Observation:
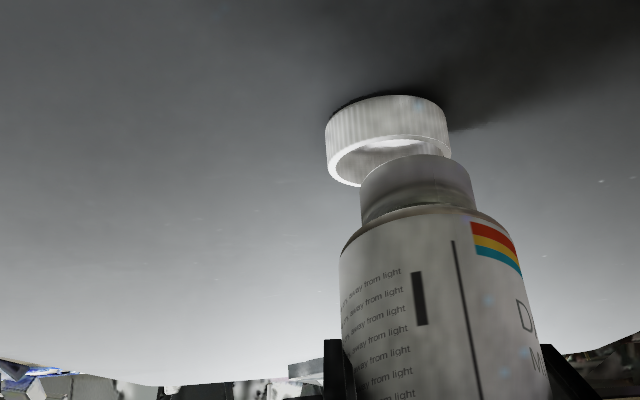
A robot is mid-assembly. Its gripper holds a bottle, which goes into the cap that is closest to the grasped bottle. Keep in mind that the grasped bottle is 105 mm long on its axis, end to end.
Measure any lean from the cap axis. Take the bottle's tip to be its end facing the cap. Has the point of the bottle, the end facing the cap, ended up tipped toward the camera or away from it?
Away from it
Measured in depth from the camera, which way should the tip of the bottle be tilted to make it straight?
Toward the camera
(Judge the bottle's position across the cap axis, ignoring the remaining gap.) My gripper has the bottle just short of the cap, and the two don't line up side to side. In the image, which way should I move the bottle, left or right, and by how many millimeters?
Left, 7.0 mm
